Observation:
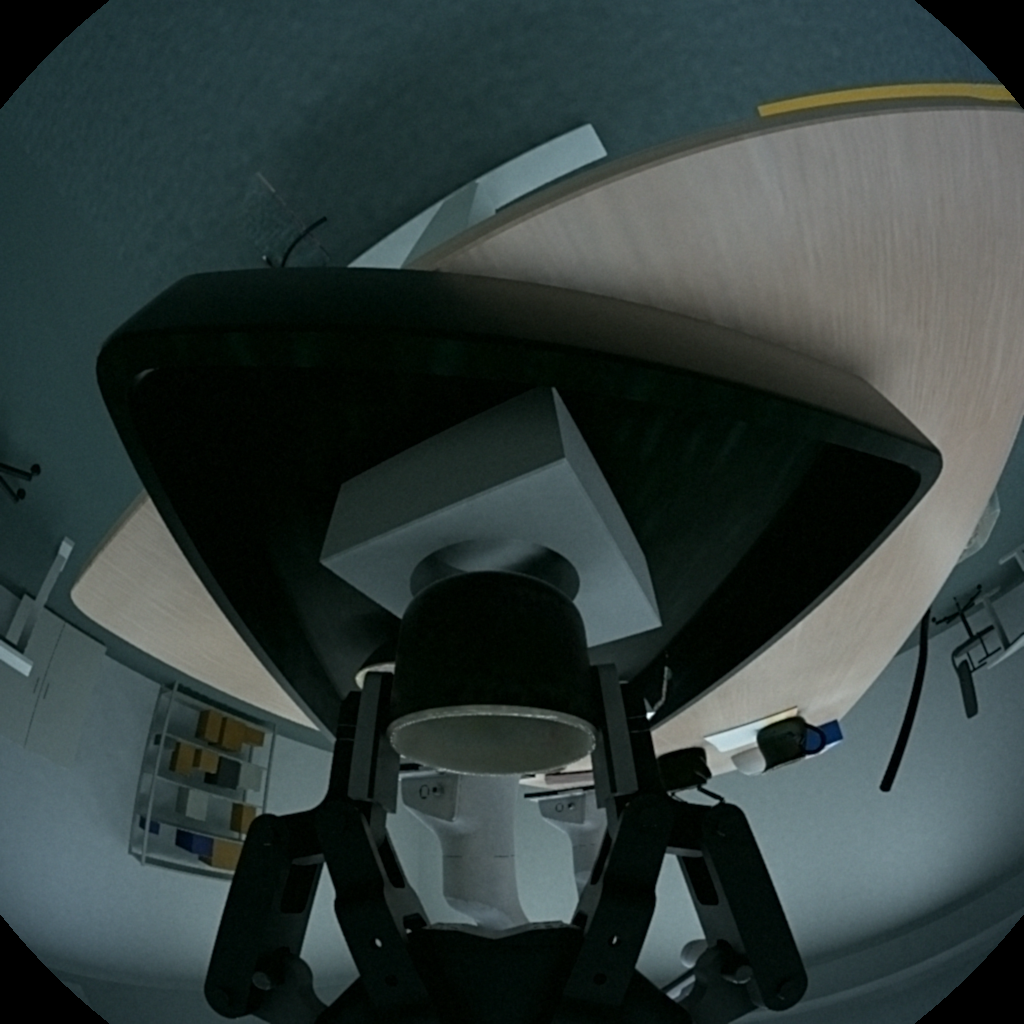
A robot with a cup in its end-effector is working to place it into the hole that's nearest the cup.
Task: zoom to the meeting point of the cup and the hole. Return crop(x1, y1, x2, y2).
crop(320, 490, 690, 860)
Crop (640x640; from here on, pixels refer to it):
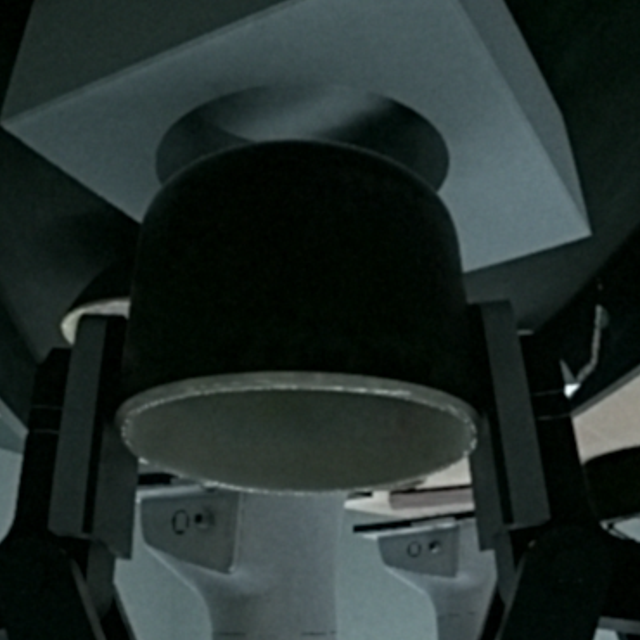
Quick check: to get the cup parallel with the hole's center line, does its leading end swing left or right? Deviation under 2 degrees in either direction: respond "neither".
neither
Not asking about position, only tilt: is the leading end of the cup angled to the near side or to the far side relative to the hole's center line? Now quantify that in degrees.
6 degrees to the far side
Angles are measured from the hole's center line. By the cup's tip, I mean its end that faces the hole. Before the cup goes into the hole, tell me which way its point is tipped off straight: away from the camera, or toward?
Away
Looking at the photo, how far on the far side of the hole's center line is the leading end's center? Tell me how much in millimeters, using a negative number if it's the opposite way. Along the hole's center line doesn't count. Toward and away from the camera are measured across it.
-2.9
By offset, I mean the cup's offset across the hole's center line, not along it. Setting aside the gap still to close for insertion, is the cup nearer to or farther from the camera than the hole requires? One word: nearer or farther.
nearer
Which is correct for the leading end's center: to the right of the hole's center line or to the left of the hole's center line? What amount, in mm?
0.8 mm left
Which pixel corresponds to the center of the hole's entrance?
x=302, y=175
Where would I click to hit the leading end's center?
x=299, y=222
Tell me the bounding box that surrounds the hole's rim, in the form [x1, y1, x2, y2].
[155, 83, 448, 242]
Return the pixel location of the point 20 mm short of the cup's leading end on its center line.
x=297, y=318
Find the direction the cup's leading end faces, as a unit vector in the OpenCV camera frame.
[-0.01, -0.67, 0.74]
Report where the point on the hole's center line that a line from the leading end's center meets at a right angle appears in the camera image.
x=303, y=230
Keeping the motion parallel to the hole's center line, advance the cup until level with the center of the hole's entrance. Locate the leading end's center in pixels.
x=298, y=167
